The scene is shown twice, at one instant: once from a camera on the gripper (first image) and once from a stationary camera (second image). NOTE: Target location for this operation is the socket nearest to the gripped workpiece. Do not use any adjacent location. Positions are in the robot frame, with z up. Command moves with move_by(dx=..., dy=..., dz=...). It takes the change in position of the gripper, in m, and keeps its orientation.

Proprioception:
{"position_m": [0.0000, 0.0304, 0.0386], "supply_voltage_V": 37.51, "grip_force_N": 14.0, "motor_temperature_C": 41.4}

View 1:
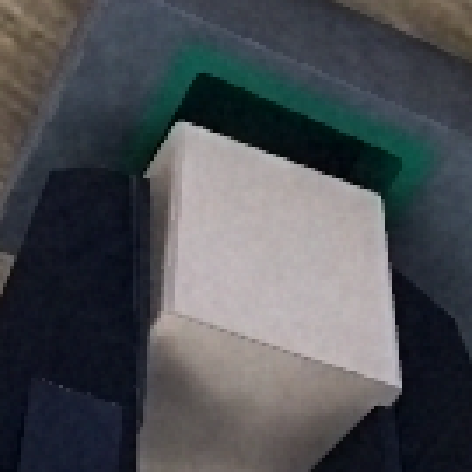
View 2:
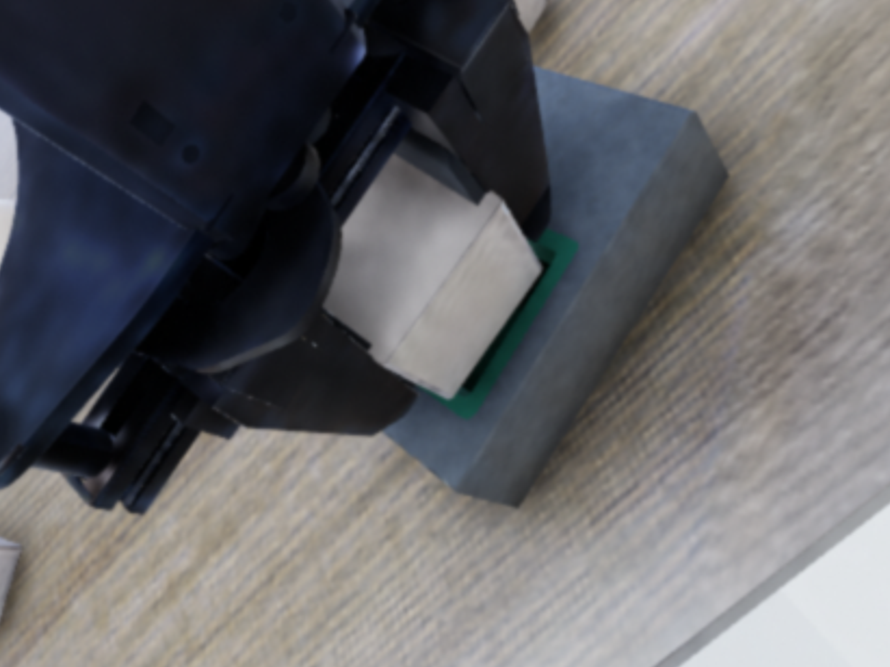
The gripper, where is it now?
[0.0000, 0.0304, 0.0386]

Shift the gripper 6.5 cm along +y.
move_by(dx=0.0000, dy=0.0650, dz=0.0000)
